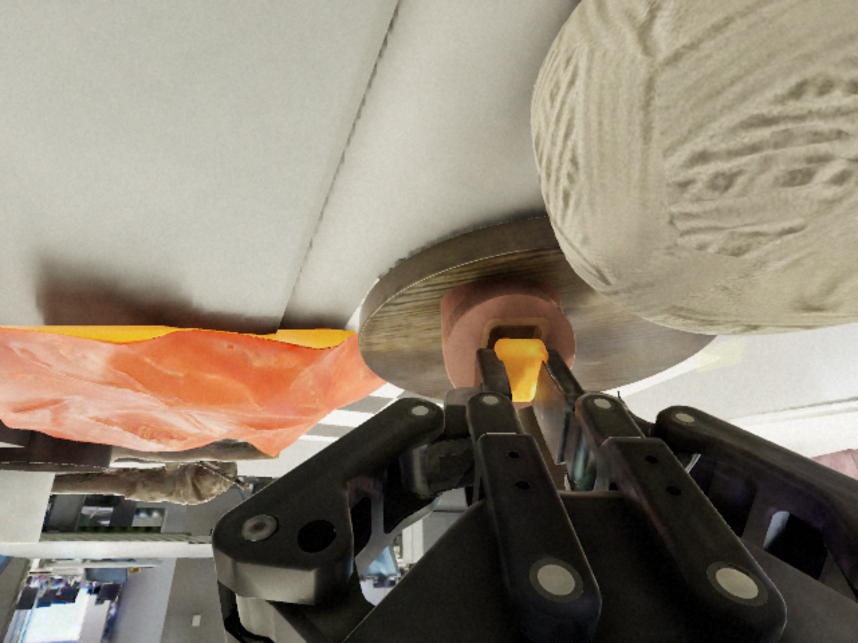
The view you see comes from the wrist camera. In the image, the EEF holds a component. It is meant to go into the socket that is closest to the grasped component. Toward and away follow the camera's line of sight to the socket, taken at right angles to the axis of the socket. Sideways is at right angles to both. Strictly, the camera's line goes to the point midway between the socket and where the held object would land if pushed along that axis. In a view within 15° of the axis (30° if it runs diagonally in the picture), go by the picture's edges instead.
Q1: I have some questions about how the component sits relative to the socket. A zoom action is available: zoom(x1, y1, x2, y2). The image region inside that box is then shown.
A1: zoom(410, 280, 550, 420)
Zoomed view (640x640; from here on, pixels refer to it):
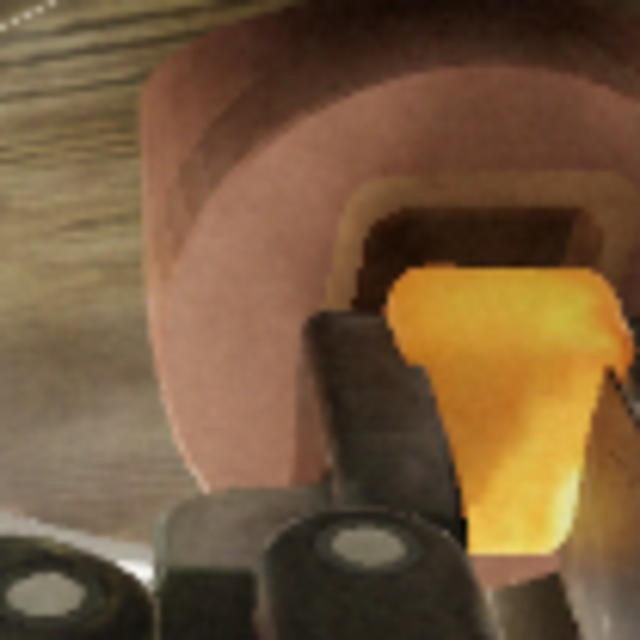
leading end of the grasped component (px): (473, 363)
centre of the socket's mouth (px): (462, 343)
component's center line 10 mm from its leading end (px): (491, 448)
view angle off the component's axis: 39°
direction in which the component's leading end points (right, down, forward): [0.02, -0.56, 0.83]
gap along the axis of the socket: 4 mm
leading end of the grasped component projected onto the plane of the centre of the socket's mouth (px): (463, 342)
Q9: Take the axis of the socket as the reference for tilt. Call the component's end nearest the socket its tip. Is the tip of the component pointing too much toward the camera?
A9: Yes
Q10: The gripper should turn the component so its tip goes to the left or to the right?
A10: So the tip goes to the left.
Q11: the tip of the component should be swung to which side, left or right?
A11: left
